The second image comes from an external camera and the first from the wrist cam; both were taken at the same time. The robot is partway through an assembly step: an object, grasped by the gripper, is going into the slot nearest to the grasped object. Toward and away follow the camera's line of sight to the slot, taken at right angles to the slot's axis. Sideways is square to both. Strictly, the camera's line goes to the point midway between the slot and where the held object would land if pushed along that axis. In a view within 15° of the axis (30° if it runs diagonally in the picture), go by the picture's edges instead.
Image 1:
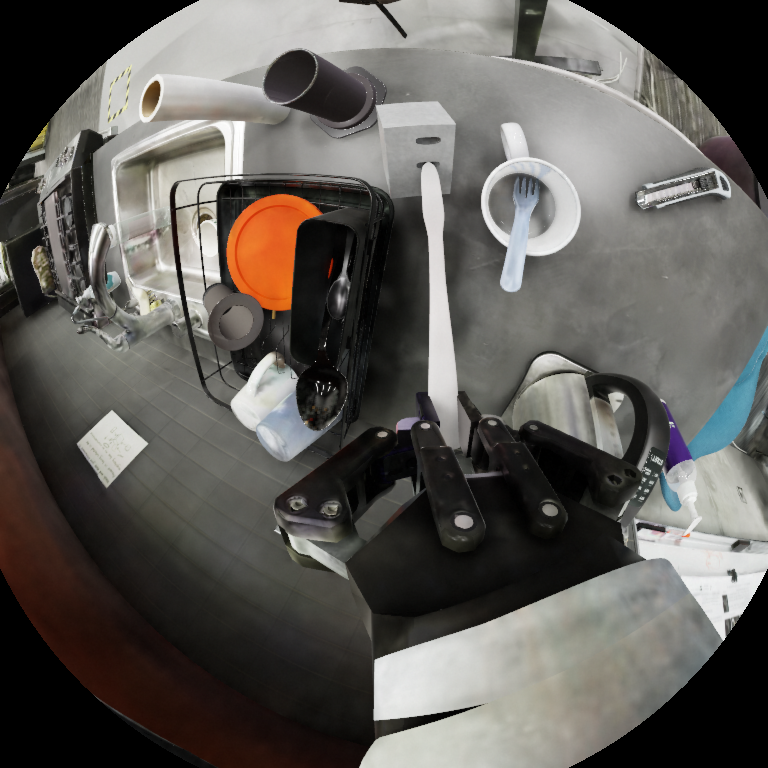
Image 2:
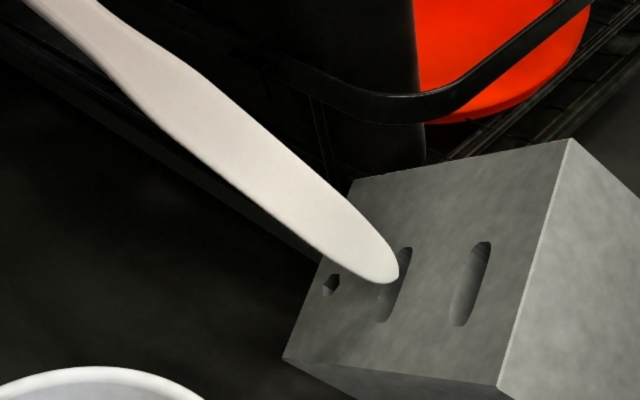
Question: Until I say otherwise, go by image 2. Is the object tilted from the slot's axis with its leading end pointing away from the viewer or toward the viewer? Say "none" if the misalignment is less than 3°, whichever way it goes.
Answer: toward

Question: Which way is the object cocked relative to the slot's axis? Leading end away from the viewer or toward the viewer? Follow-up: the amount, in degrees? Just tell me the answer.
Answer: toward, 9°

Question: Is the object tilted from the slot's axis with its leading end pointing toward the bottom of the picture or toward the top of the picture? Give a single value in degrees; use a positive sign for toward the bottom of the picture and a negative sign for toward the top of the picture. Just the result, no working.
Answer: 5

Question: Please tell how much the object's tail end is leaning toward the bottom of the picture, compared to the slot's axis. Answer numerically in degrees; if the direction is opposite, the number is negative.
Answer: -5

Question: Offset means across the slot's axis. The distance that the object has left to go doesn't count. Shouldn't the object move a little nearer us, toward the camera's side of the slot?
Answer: No
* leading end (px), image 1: (428, 163)
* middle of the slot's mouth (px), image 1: (428, 165)
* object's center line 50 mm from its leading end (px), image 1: (433, 202)
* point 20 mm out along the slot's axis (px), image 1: (433, 177)
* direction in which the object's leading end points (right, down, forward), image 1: [0.02, -0.98, 0.17]
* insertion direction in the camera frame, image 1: [-0.11, -0.95, 0.29]
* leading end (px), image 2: (396, 277)
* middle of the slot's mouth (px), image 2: (392, 284)
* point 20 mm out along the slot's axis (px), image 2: (330, 244)
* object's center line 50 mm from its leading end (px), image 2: (227, 142)
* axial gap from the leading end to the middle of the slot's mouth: 3 mm
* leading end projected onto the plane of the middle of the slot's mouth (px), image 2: (404, 282)
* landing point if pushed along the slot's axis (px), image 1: (427, 161)
